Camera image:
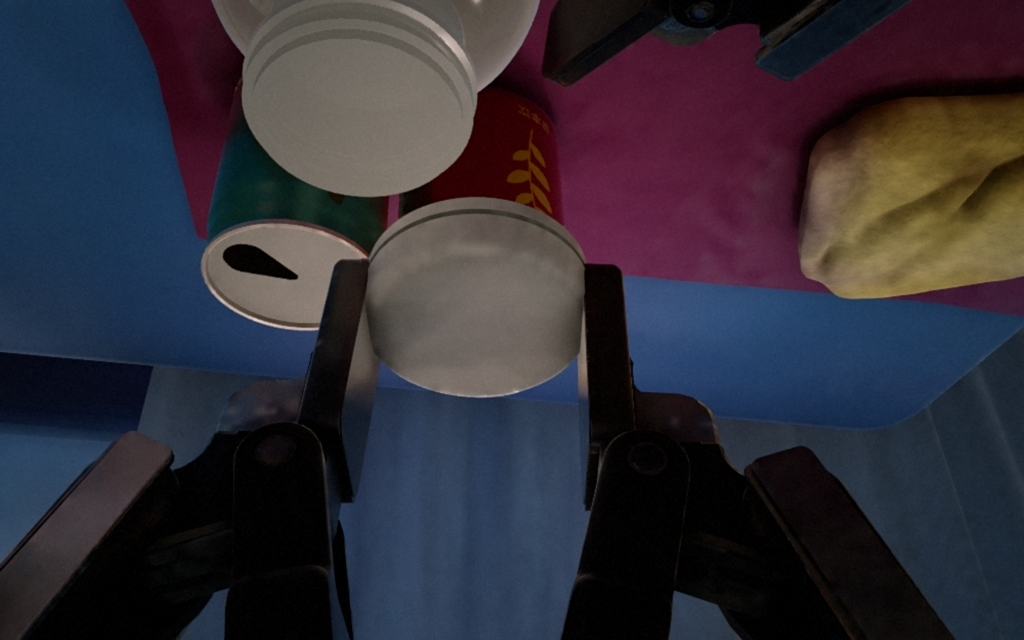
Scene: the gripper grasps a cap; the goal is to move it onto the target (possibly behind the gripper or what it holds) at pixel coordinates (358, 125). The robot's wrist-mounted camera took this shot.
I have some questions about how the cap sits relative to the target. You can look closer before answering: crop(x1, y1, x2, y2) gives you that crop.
crop(150, 0, 770, 620)
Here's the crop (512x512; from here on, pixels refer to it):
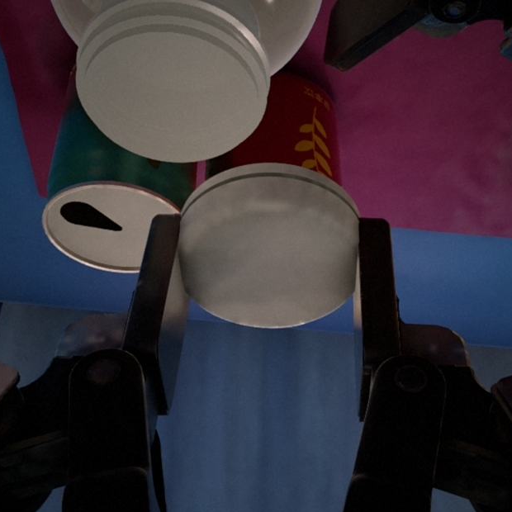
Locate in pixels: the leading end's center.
(270,232)
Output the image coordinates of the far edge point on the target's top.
(174,163)
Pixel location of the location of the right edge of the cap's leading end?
(360,238)
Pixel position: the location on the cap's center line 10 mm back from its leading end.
(270,267)
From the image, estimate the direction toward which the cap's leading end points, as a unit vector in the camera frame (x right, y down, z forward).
[-0.02, -0.74, 0.67]
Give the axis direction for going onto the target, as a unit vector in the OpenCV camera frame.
[-0.03, -0.82, 0.57]
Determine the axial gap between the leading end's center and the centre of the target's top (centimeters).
1.62 cm
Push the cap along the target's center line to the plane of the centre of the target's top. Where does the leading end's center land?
(270,176)
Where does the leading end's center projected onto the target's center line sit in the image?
(165,162)
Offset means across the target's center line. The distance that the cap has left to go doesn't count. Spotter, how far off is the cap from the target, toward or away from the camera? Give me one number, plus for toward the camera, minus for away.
-20.2 mm
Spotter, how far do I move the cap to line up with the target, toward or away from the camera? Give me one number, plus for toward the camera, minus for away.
+20.2 mm
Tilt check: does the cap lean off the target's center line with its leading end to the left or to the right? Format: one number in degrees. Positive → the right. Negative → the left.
+1
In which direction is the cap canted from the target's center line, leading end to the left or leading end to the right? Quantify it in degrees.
right, 1°
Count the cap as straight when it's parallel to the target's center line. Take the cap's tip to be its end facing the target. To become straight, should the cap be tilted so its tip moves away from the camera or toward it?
It should be tilted so its tip moves toward the camera.
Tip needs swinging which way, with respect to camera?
Toward the camera.
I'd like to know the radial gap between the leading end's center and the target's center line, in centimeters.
2.96 cm
